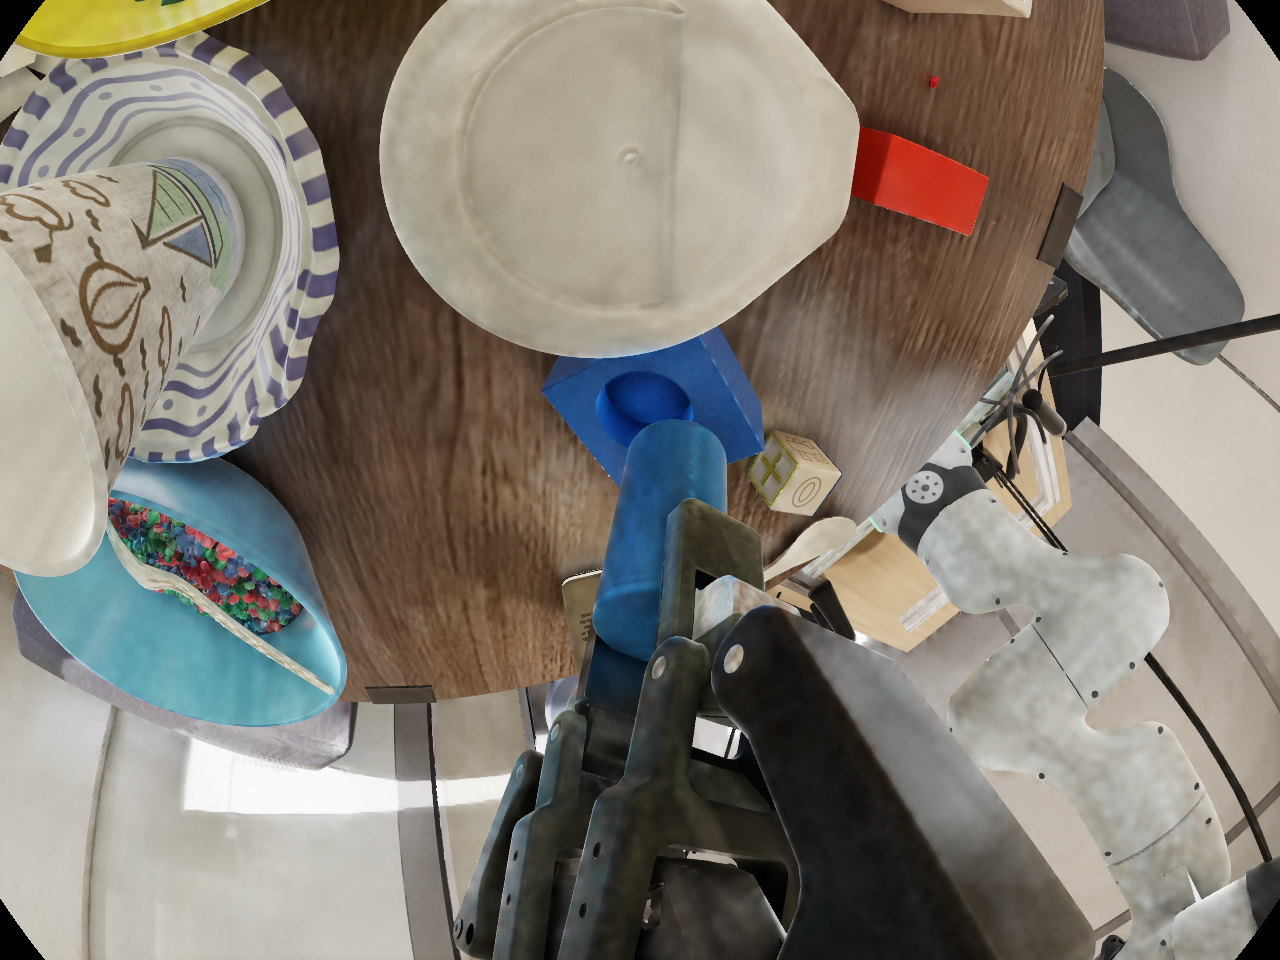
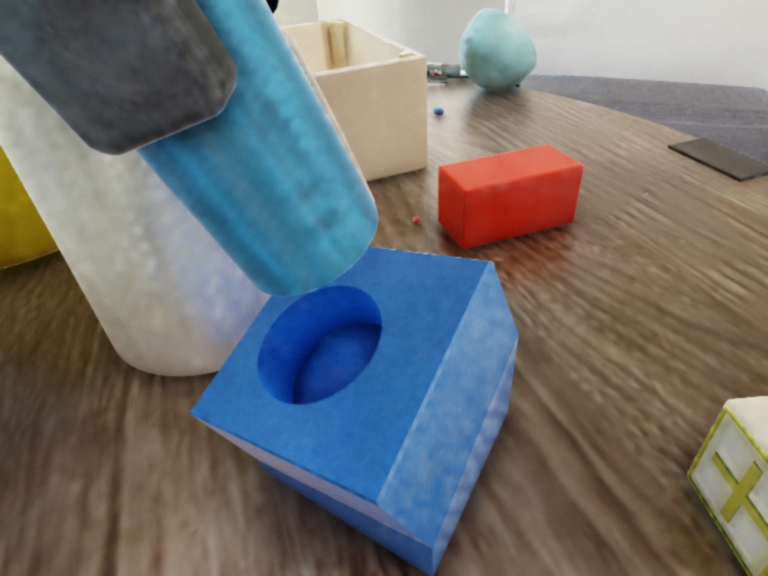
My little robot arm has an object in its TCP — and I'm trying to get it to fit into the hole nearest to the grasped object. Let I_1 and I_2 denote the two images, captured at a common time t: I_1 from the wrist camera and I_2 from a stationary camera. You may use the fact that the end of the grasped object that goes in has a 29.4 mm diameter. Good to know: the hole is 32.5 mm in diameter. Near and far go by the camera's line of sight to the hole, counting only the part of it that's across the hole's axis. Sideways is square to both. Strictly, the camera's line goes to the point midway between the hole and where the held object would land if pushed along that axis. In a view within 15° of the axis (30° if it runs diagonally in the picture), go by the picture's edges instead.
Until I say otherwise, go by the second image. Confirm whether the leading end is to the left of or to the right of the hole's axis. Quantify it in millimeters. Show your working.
Leading end at (314, 242), hole at (317, 340)
Gap along the axis ≈ 23.0 mm
Pushed straight in, it lands at (360, 307)
Its miss has a component of 53.7 px right
Scale that way ≈ 4.27 px/mm
Offset = 53.7 / 4.27 = 12.6 mm
So: Right, 12.6 mm
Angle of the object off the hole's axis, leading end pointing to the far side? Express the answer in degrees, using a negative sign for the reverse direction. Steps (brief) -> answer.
Leading end at (314, 242)
30 mm back along its center line: (225, 115)
If it were straight, that would be at (226, 118)
The difference has a component of 2.4 px to the far side
At about 2.28 px/mm, that's 2.4 / 2.28 = 1.1 mm
Its back end leans asin(1.1 / 30) = 2° that way, so its leading end points to the near side
So: -2
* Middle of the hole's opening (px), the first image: (643, 413)
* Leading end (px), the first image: (676, 459)
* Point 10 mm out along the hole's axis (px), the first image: (640, 431)
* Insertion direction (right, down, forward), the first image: [0.12, -0.67, 0.73]
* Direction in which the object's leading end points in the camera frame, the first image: [0.12, -0.64, 0.76]
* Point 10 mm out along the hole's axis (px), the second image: (296, 315)
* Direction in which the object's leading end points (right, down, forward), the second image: [0.39, 0.63, 0.67]
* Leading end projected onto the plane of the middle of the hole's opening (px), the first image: (681, 415)
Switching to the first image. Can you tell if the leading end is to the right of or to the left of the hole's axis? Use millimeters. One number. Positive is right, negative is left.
+12.5
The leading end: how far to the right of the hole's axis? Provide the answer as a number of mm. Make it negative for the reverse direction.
+12.5
